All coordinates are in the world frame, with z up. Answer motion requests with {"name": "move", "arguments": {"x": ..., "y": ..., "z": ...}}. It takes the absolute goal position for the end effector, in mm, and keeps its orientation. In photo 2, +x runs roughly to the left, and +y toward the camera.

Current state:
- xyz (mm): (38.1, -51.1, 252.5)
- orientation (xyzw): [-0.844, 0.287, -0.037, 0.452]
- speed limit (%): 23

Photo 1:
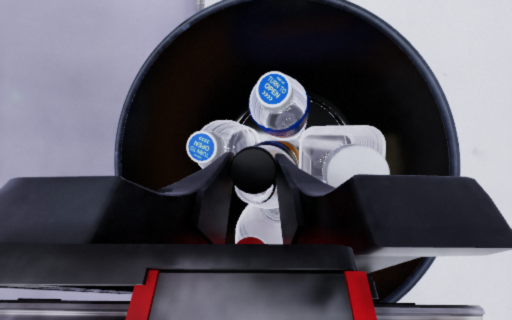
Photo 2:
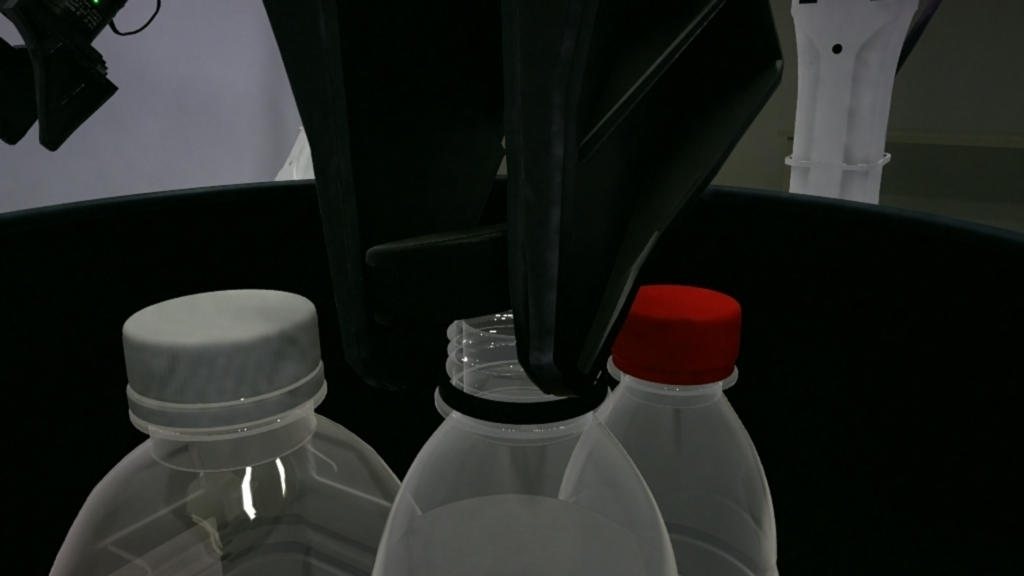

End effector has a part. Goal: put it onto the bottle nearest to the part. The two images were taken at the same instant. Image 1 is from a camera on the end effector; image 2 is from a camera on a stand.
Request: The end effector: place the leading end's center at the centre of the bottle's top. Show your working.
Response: Now at (38.1, -51.1, 252.5)
Move by (-9.6, -9.6, -5.2)
x: 38.1 - 9.6 = 28.5
y: -51.1 - 9.6 = -60.7
z: 252.5 - 5.2 = 247.3
So: {"name": "move", "arguments": {"x": 28.5, "y": -60.7, "z": 247.3}}
